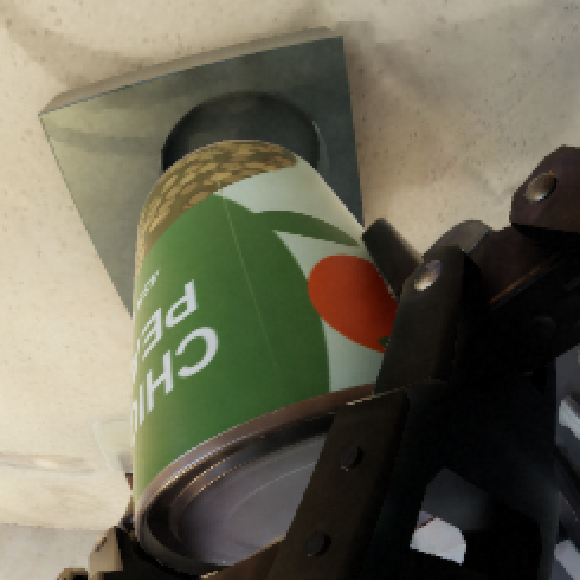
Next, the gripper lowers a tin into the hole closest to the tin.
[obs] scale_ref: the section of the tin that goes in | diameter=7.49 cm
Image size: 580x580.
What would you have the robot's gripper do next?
Tilt the tin's back end 4 deg left and 3 deg away from the camera, pivoting on its leading end. Shift the tin 7.2 mm right and 5.9 mm towards the camera. Then guide it straight in.
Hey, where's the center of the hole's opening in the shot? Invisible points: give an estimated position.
(244, 174)
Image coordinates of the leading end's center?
(238, 234)
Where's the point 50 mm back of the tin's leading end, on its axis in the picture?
(266, 320)
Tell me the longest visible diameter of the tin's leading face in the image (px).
196 px
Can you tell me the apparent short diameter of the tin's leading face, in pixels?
169 px
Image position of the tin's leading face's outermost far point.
(254, 308)
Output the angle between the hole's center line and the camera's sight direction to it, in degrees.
27 deg
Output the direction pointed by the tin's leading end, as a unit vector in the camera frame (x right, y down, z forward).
[-0.26, -0.43, 0.86]
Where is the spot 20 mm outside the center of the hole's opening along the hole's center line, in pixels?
(249, 196)
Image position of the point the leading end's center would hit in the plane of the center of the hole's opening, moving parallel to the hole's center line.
(231, 188)
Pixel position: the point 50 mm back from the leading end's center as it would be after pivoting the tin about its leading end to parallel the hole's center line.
(254, 329)
